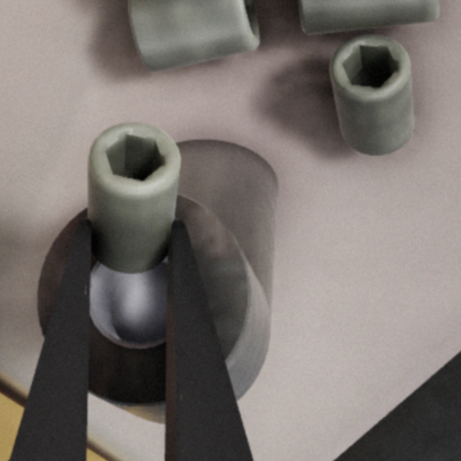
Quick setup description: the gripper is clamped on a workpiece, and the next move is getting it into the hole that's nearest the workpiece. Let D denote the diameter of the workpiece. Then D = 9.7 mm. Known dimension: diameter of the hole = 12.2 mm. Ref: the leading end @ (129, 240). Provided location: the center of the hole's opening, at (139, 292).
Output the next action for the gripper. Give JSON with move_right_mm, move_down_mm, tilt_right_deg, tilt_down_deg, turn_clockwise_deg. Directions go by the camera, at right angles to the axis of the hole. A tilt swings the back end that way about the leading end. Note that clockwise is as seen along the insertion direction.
{"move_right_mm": -0.4, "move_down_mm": 4.7, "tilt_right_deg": -15, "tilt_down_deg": 17, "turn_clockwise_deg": 0}
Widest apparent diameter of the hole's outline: 102 px
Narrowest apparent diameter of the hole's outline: 98 px
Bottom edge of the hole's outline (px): (141, 344)
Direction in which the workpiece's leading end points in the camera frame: [0.02, 0.66, 0.75]
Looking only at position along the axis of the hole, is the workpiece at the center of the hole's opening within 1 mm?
No
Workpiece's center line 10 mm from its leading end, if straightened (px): (108, 216)
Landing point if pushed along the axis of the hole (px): (141, 254)
